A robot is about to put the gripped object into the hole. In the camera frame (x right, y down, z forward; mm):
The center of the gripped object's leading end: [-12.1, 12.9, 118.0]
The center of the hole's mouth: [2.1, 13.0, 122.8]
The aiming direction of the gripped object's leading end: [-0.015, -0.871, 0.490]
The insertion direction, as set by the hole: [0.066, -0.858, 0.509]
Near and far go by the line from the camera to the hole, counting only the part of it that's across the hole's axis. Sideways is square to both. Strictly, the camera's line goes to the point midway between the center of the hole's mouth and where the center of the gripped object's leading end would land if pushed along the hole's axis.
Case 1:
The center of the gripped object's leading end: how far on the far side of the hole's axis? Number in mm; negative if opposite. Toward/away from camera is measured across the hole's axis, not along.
-3.2
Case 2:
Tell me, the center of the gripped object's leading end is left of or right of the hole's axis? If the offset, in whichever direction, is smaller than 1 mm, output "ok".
left
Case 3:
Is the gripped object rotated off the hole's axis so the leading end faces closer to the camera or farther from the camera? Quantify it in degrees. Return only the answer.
closer, 1.0°
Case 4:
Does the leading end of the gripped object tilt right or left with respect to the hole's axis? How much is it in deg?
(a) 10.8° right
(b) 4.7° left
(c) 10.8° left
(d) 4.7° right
b
